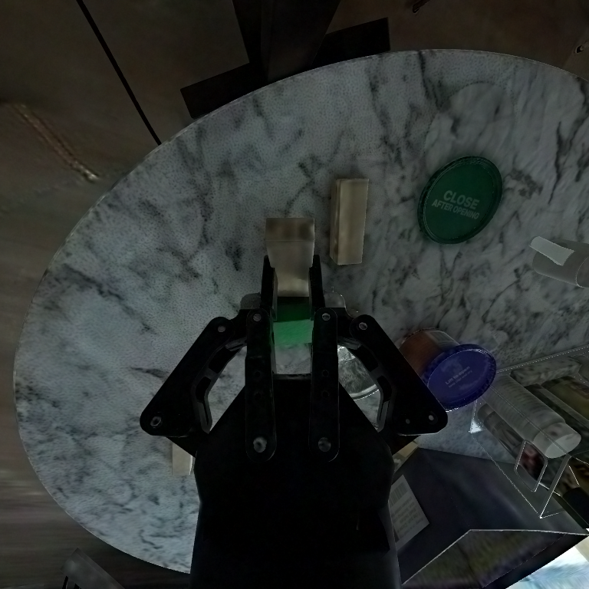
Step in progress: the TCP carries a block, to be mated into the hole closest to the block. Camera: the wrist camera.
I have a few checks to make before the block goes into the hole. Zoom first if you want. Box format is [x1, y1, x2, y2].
[200, 140, 370, 310]
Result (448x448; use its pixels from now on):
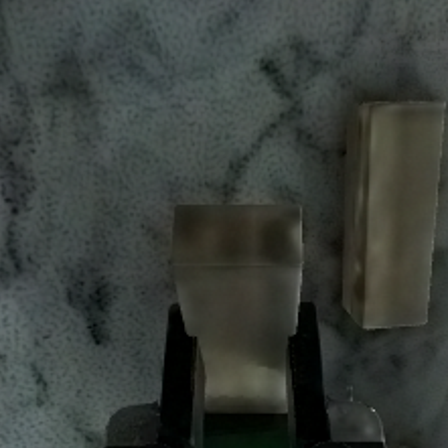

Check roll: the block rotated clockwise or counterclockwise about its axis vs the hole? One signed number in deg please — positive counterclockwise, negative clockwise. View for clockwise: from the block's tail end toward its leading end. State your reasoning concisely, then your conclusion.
Across its leading end, its midline runs from (205, 391) to (288, 391)
Matched to the hole, that would run from (205, 396) to (287, 386)
So it's rolled about 8° clockwise
=> -8

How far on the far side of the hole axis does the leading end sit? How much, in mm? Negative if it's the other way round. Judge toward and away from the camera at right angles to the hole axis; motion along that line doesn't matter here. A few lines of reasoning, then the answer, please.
Leading end at (246, 391), hole at (240, 402)
Gap along the axis ≈ 1.9 mm
Pushed straight in, it lands at (246, 394)
Its miss has a component of 8.8 px farther from the camera
Scale that way ≈ 2.83 px/mm
Offset = 8.8 / 2.83 = 3.1 mm
=> 3.1

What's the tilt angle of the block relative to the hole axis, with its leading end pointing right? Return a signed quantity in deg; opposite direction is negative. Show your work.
Leading end at (246, 391)
50 mm back along its center line: (241, 303)
If it were straight, that would be at (255, 277)
The difference has a component of 12.7 px left
At about 4.34 px/mm, that's 12.7 / 4.34 = 2.9 mm
Its tail end leans asin(2.9 / 50) = 3° that way, so its leading end points right
=> 3

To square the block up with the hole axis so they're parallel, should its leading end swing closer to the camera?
yes

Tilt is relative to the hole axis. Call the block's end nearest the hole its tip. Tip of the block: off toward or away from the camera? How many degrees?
Away, 9°

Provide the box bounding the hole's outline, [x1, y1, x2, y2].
[191, 375, 289, 432]

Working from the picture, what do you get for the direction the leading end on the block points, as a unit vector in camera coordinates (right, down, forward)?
[0.02, 0.38, 0.93]
